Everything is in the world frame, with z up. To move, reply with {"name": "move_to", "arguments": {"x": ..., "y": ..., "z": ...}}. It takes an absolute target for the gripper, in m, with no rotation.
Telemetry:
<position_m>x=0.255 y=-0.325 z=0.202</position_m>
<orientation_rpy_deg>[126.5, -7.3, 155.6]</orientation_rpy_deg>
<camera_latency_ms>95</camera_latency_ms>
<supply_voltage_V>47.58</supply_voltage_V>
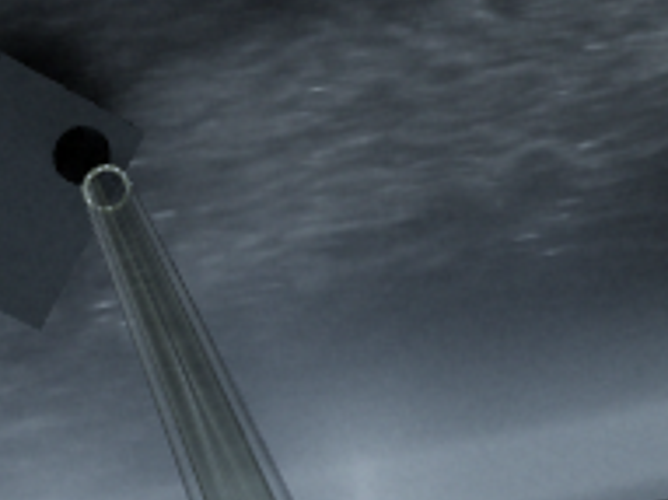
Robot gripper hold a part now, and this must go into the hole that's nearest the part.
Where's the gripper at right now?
x=0.255 y=-0.325 z=0.202
